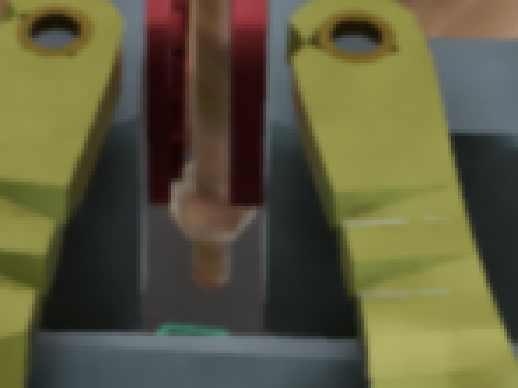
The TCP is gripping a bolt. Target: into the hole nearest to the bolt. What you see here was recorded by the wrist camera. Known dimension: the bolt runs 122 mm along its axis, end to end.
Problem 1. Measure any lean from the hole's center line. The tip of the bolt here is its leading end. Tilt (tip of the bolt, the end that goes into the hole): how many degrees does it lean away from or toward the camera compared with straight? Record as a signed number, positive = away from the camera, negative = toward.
12°
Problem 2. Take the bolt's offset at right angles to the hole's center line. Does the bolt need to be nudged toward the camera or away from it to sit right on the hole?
Away from it
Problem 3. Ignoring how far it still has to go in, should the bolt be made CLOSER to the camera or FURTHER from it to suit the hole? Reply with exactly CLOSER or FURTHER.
FURTHER
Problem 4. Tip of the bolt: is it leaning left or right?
Right.
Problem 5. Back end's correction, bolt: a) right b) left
a
